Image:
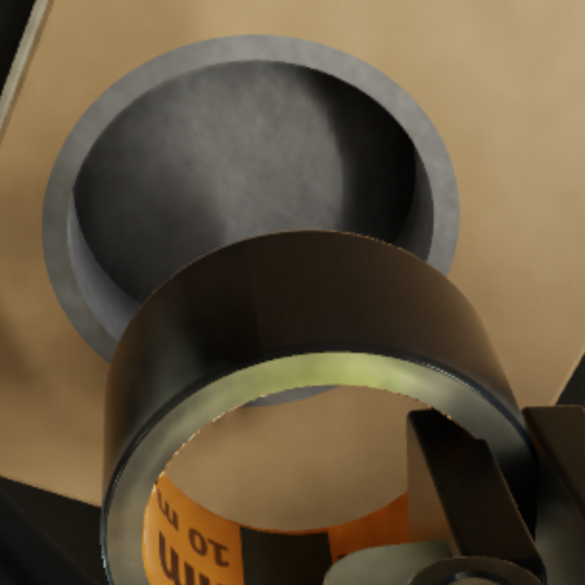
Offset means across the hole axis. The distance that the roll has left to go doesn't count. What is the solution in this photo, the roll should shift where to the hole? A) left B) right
A
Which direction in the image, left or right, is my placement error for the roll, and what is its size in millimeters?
Right, 3.1 mm
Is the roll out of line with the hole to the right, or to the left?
right
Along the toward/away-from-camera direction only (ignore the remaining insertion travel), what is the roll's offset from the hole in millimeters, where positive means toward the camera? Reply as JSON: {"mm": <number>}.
{"mm": -9.7}
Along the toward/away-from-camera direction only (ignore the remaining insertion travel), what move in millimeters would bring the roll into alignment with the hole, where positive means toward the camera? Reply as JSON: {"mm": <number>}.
{"mm": 9.7}
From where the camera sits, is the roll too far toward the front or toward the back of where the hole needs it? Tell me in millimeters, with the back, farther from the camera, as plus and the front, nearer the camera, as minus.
+9.7 mm
